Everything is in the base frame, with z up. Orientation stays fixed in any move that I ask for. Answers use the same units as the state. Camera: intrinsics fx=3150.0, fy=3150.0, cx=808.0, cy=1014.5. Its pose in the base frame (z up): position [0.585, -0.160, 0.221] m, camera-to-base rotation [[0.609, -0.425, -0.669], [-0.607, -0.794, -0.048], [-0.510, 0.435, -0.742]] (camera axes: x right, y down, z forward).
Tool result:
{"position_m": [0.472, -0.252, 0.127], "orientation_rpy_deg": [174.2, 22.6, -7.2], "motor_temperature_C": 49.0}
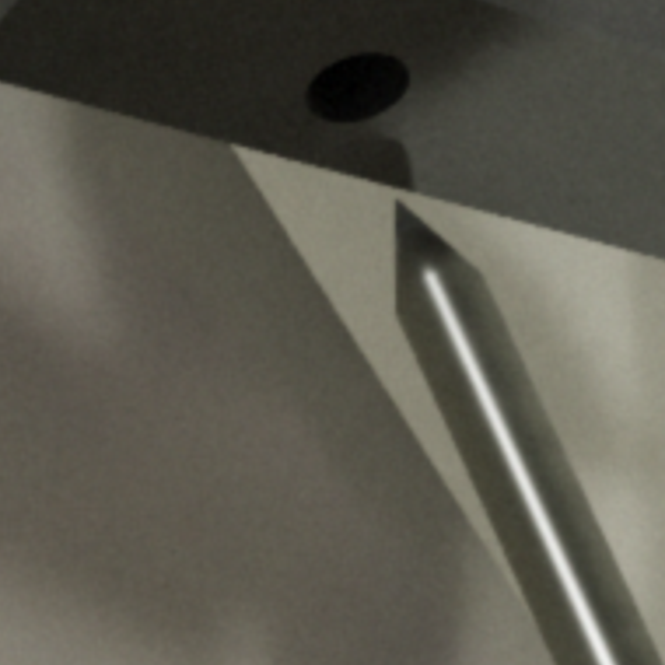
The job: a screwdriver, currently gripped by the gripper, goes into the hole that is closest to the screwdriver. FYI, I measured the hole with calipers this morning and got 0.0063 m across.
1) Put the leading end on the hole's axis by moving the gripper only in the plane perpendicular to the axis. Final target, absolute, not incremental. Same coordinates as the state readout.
[0.472, -0.252, 0.127]
